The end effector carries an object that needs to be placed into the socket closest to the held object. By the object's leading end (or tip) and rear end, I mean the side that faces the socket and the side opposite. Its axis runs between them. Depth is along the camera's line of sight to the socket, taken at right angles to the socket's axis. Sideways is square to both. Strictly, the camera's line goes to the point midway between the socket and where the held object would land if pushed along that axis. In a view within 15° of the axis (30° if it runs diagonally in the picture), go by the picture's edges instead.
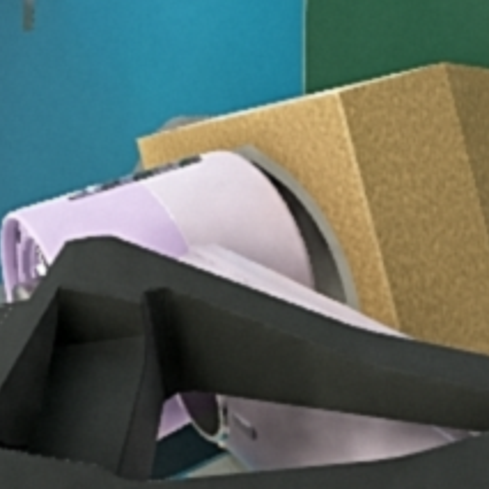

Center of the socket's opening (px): (267, 278)
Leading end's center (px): (248, 255)
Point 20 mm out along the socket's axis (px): (209, 305)
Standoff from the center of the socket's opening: 4.4 mm
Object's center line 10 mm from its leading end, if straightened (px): (219, 268)
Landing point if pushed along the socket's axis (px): (261, 250)
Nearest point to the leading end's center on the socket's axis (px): (255, 284)
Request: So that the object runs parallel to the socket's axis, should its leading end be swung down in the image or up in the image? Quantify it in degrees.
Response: Up, 0.7°
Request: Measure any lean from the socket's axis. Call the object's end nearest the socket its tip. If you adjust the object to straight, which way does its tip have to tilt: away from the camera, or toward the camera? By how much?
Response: Away from the camera, 2.1 degrees
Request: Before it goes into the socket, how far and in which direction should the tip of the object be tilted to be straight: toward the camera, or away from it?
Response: 2.1° away from the camera
